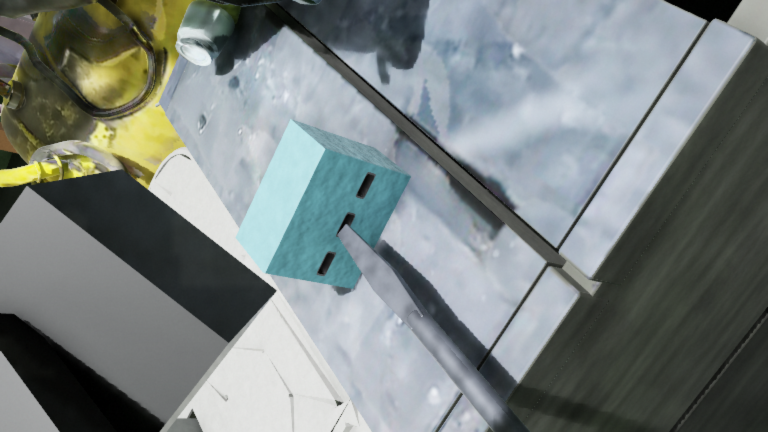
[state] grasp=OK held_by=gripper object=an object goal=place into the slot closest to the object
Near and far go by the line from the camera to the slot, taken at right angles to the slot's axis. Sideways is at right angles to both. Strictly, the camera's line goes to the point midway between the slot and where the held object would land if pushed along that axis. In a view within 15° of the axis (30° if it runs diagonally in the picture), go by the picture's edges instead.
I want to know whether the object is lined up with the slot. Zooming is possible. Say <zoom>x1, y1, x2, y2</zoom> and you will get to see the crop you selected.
<zoom>300, 170, 400, 270</zoom>
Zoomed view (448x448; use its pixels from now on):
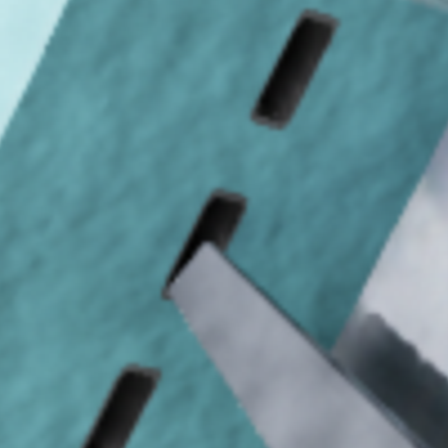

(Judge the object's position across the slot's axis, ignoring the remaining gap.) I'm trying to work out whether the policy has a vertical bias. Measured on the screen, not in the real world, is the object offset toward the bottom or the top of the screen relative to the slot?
Bottom

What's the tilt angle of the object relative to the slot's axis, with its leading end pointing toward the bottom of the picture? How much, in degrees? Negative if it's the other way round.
-4

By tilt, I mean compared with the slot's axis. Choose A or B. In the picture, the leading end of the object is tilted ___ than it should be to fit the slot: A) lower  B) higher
B

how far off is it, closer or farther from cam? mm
closer, 2.4 mm

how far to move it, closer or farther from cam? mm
farther, 2.4 mm
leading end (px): (189, 266)
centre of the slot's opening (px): (204, 247)
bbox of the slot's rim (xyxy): [163, 195, 246, 298]
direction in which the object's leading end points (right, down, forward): [-0.48, -0.51, 0.71]
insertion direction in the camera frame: [-0.52, -0.47, 0.71]
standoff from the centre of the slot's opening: 2.9 mm
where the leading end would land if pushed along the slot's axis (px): (170, 247)
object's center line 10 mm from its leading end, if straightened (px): (256, 332)
